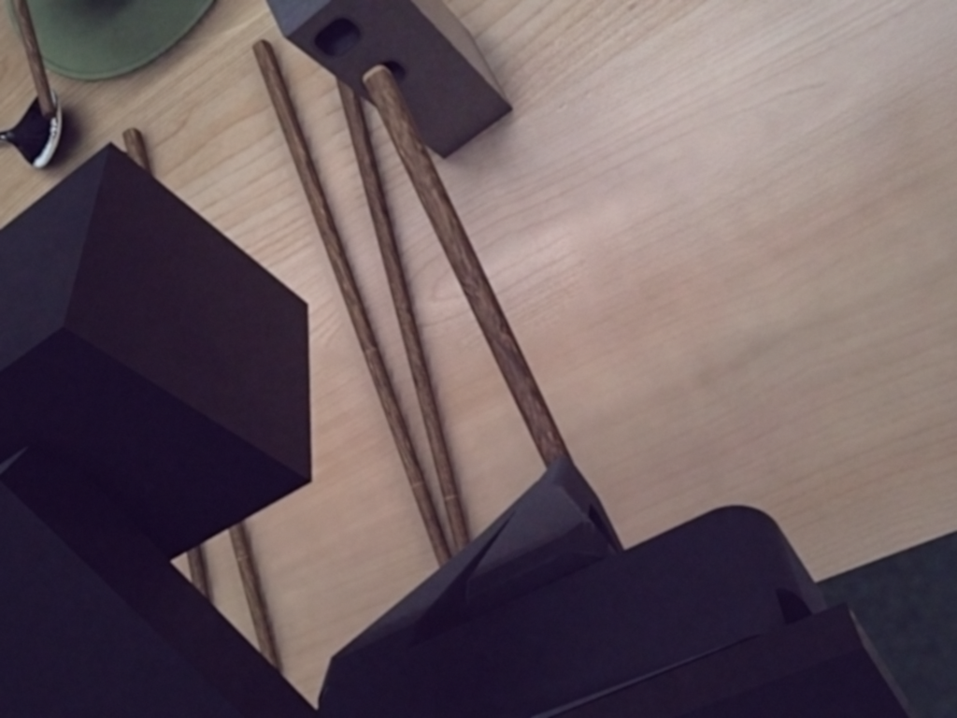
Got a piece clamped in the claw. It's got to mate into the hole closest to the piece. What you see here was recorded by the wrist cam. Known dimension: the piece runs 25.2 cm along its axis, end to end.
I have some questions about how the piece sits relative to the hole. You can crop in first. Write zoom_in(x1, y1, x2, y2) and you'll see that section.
zoom_in(230, 0, 460, 230)
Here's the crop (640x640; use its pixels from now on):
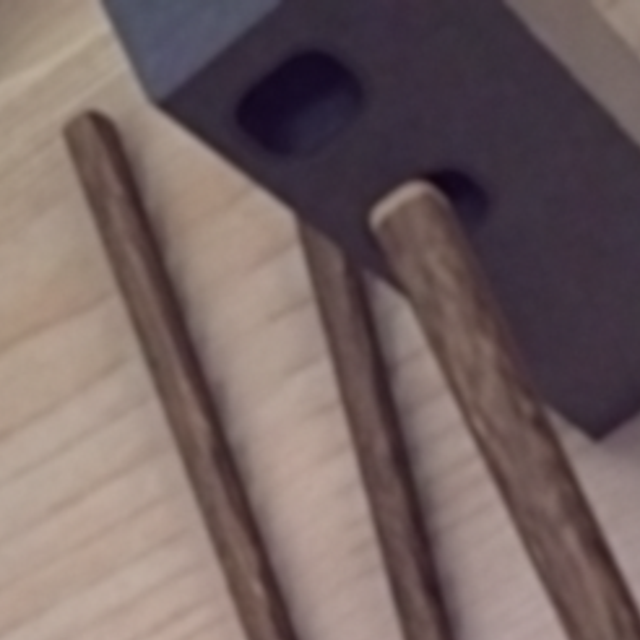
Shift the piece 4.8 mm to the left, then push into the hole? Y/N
Yes. It's already straight, so go ahead.
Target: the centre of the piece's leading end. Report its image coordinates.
[407, 208]
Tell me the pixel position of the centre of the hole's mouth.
[299, 104]
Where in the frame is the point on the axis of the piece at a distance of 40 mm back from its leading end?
[559, 533]
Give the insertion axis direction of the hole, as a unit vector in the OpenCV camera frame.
[-0.42, -0.85, 0.31]
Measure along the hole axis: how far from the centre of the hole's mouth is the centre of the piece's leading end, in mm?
16.9 mm
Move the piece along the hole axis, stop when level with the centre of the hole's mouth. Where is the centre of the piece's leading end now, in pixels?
[342, 83]
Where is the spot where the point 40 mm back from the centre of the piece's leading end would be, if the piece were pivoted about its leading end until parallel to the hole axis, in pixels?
[572, 529]
